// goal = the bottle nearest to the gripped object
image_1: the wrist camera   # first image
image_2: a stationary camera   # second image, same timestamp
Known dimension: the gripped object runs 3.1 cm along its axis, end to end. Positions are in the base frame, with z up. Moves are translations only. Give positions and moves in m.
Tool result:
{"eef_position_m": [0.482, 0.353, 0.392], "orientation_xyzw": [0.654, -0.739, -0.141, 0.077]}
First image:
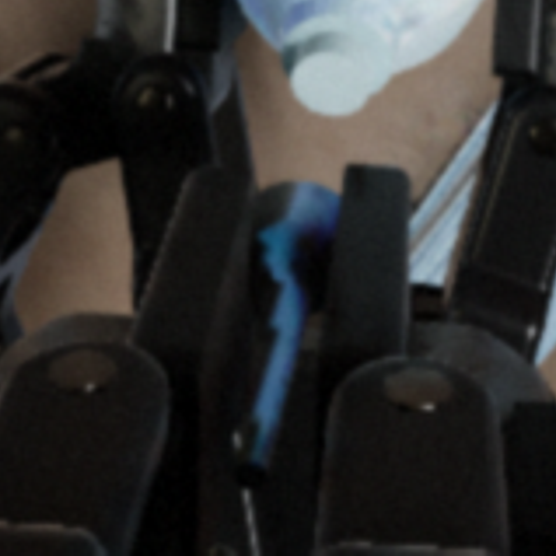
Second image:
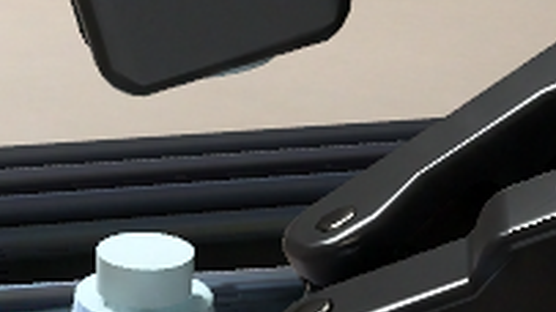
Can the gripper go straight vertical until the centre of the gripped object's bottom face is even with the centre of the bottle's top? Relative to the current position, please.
[0.000, 0.000, -0.019]
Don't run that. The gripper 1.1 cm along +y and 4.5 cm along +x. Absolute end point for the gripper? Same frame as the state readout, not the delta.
[0.527, 0.364, 0.392]
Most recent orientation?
[0.654, -0.739, -0.141, 0.077]
